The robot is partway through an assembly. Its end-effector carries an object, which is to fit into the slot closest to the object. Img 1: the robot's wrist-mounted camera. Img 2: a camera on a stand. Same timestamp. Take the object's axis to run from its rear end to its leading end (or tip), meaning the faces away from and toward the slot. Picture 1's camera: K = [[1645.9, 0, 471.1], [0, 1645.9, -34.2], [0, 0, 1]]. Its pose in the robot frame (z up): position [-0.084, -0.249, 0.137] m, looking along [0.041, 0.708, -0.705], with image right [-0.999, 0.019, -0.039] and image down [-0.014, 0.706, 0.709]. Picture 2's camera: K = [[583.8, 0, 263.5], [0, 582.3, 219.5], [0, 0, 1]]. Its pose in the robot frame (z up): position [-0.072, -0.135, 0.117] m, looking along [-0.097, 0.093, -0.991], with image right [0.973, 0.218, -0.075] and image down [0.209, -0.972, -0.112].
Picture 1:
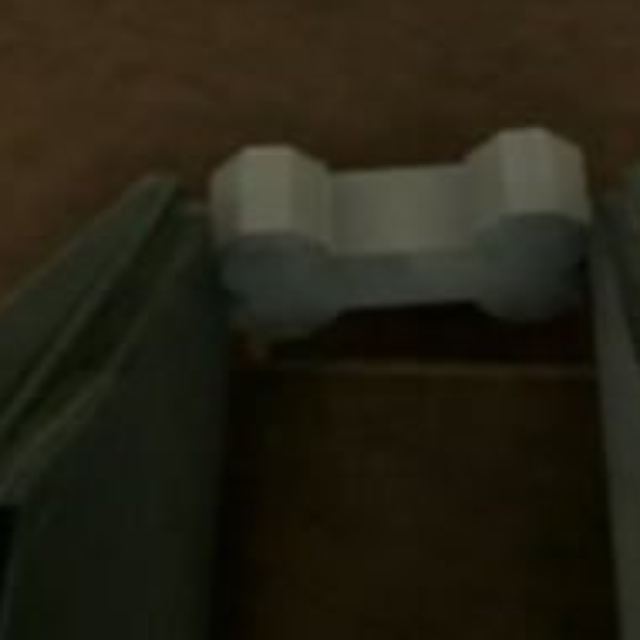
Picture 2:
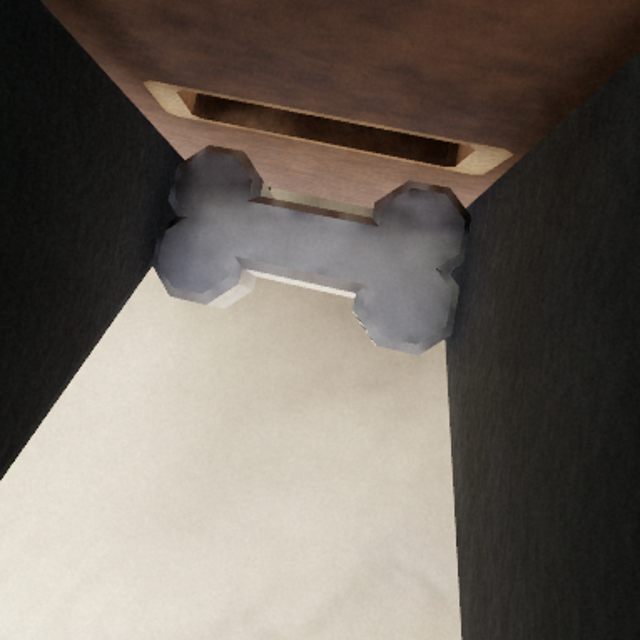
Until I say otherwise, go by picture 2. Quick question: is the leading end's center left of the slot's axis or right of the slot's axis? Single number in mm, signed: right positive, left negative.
+2

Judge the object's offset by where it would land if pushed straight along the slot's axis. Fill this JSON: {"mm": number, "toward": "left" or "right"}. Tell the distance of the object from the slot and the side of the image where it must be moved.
{"mm": 2, "toward": "left"}

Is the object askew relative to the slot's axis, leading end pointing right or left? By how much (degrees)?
0°

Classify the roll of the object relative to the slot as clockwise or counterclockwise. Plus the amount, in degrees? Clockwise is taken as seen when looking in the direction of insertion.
6° counterclockwise

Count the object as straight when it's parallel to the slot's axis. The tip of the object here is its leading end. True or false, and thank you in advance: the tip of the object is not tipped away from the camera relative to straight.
False

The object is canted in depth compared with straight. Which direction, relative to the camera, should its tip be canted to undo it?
Toward the camera

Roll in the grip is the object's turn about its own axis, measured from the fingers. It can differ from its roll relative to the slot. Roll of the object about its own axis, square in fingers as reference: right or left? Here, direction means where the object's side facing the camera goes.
Left

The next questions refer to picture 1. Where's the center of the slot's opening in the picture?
[427, 311]

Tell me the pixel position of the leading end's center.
[406, 286]

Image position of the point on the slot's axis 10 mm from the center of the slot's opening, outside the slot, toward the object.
[423, 249]

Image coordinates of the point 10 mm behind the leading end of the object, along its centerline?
[401, 227]

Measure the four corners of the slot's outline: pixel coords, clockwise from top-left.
[260, 259], [601, 266], [603, 366], [245, 358]

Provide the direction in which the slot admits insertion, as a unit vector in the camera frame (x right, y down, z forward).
[0.02, 0.71, 0.71]

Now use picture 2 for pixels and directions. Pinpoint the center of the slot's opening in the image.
[321, 130]

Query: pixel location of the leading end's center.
[326, 175]

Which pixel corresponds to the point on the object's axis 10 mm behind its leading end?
[307, 261]

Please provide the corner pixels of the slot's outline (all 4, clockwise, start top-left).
[173, 88], [478, 147], [452, 168], [193, 117]

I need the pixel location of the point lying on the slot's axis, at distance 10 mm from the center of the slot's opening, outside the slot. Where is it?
[302, 214]

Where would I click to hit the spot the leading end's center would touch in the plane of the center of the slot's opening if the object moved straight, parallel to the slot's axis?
[335, 131]

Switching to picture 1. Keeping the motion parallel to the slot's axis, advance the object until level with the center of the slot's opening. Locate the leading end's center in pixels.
[408, 317]
